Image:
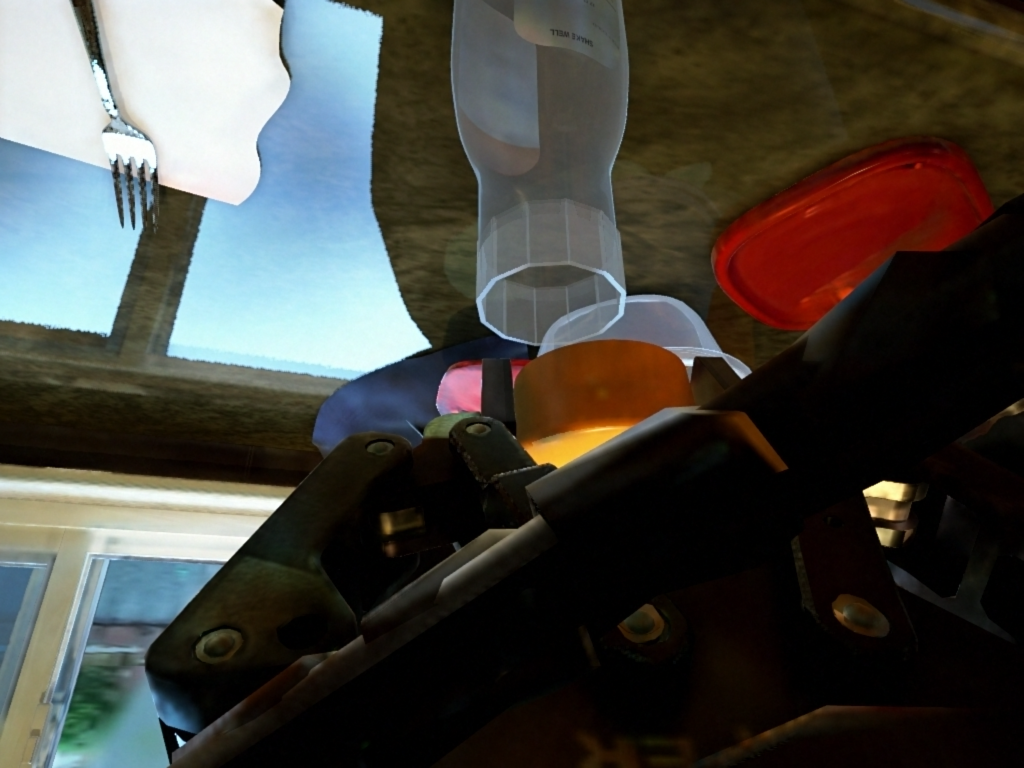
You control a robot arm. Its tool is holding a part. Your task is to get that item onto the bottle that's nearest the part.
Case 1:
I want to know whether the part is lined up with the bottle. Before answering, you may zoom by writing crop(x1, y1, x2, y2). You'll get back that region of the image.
crop(310, 150, 740, 580)
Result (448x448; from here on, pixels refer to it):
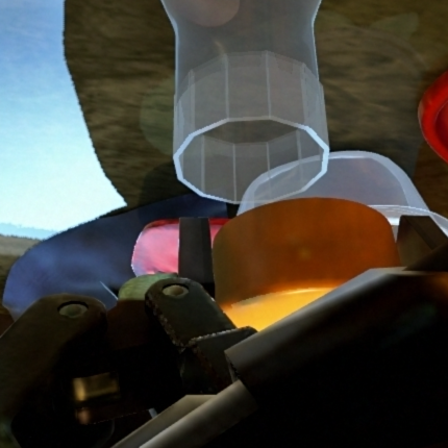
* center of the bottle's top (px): [251, 163]
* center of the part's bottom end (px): [301, 242]
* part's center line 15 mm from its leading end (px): [306, 297]
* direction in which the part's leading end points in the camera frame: [-0.03, -0.89, 0.45]
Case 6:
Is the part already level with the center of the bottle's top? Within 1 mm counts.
no
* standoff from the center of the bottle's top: 21.1 mm
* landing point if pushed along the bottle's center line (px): [295, 172]
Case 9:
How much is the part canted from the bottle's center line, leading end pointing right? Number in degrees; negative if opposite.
-1
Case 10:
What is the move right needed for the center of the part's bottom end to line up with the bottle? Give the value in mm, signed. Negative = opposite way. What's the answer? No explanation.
-11.5
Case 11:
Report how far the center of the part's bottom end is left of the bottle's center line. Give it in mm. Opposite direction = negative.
-11.5
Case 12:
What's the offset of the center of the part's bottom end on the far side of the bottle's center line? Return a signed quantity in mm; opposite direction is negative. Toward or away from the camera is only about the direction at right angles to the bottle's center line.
5.8
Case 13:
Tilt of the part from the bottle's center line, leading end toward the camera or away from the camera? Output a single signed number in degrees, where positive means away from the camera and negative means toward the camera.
0
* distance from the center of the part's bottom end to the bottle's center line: 12.9 mm
